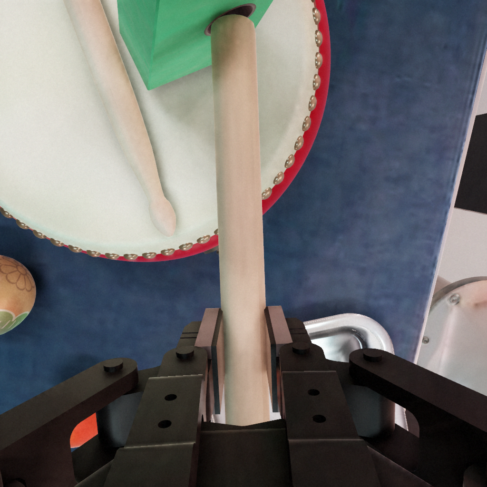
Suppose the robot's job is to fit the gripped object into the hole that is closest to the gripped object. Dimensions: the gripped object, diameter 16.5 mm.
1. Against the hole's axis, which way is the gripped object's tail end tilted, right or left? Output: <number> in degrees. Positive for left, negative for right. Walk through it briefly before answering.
Leading end at (232, 21)
50 mm back along its center line: (237, 158)
If it were straight, that would be at (287, 148)
The difference has a component of 48.1 px left
At about 2.67 px/mm, that's 48.1 / 2.67 = 18.0 mm
Its tail end leans asin(18.0 / 50) = 21° that way, so its leading end points right
Final answer: 21
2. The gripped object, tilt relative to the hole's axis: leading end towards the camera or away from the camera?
away
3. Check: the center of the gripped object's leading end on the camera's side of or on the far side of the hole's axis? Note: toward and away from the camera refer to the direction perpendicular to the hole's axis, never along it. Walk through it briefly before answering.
Leading end at (232, 21), hole at (230, 20)
Gap along the axis ≈ 2.9 mm
Pushed straight in, it lands at (229, 13)
Its miss has a component of 6.1 px towards the camera
Scale that way ≈ 0.85 px/mm
Offset = 6.1 / 0.85 = 7.2 mm
Final answer: camera's side
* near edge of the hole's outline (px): (226, 12)
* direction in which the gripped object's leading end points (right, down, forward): [-0.04, -1.00, -0.01]
